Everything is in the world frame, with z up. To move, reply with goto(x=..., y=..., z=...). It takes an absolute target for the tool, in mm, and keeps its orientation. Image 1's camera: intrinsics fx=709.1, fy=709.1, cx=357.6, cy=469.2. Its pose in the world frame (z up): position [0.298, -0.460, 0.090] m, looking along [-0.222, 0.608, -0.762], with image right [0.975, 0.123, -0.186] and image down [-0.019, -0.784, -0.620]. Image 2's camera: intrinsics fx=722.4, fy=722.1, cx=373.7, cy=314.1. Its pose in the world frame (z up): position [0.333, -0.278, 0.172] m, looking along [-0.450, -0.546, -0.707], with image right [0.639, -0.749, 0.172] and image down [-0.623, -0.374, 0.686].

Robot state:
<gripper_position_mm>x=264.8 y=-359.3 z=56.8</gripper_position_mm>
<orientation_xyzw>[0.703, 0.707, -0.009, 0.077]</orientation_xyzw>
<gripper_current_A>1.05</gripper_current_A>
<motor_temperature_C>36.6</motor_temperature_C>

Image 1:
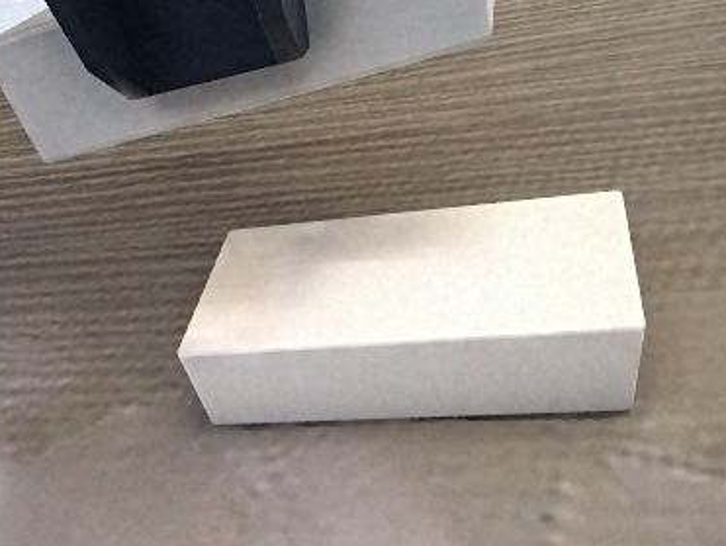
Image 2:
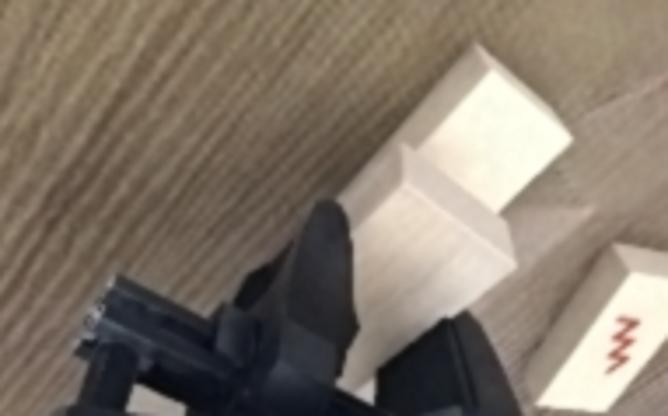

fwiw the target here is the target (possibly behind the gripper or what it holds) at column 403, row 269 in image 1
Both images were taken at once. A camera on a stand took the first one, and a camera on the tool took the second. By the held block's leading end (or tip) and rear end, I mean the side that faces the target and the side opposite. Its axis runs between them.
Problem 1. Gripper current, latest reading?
1.05 A
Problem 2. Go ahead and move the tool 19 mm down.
goto(x=264.8, y=-359.3, z=37.8)
